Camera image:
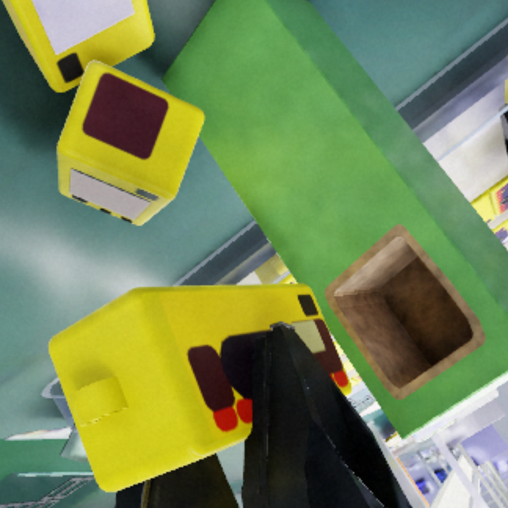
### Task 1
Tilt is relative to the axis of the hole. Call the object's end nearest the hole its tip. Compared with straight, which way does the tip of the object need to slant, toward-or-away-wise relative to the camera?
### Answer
Toward the camera

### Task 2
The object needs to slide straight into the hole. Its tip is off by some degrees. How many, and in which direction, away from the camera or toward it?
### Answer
8 degrees, away from the camera.

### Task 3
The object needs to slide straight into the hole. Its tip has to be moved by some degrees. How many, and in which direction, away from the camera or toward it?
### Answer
8 degrees, toward the camera.

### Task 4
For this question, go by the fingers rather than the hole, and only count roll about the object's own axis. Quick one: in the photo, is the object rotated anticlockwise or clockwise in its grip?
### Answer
It's rotated anticlockwise in its grip.

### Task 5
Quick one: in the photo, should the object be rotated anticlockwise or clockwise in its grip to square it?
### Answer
It should be rotated clockwise in its grip.

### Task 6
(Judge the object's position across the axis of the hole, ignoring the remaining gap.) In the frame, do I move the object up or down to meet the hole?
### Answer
up

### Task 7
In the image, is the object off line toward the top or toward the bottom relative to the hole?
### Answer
Toward the bottom

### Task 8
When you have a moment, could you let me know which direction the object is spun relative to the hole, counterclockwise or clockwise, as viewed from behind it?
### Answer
Clockwise

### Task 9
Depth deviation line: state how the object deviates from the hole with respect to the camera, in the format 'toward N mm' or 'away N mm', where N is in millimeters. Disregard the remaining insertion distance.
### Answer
away 16.0 mm

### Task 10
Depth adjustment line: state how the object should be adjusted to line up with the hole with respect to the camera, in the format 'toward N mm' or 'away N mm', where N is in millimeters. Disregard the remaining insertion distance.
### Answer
toward 16.0 mm

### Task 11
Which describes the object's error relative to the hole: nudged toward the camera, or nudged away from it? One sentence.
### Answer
It's nudged away from the camera.
